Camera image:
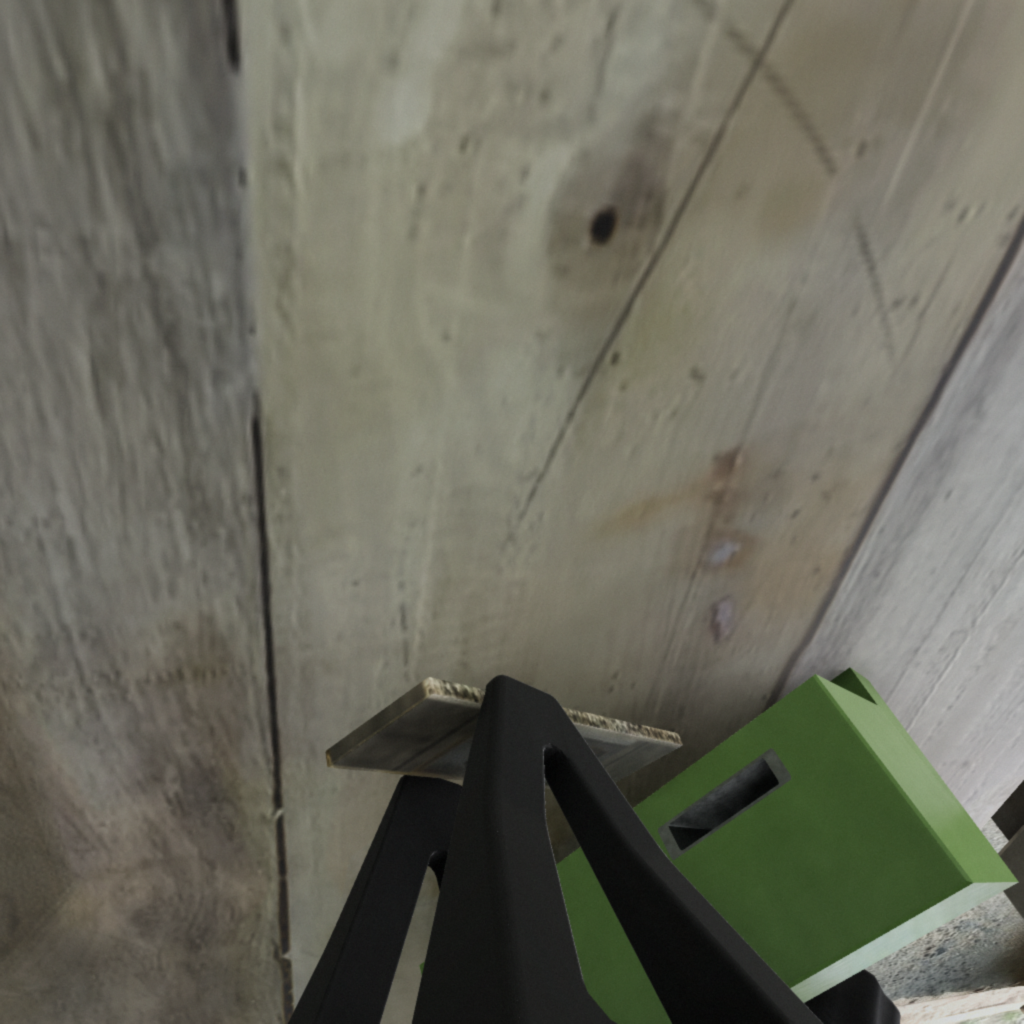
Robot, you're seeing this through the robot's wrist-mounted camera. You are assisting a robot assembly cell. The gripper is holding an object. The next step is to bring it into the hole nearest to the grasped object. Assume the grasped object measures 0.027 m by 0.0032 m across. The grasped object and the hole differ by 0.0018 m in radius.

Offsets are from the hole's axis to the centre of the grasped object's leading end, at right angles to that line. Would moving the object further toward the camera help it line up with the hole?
Yes
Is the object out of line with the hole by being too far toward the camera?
No
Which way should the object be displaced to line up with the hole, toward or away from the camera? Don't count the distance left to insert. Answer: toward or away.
toward
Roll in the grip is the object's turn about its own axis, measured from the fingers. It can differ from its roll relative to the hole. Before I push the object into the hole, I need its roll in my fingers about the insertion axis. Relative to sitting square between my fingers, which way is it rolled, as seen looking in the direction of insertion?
Clockwise
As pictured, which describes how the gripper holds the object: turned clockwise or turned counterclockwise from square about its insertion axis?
It's held turned clockwise from square.
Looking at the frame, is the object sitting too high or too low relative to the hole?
Too high
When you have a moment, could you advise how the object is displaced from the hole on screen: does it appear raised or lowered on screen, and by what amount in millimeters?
Raised, 6.0 mm
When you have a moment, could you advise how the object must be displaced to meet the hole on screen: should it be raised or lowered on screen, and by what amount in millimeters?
Lowered, 6.0 mm
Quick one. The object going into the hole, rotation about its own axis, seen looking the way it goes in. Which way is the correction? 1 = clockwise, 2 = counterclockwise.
2
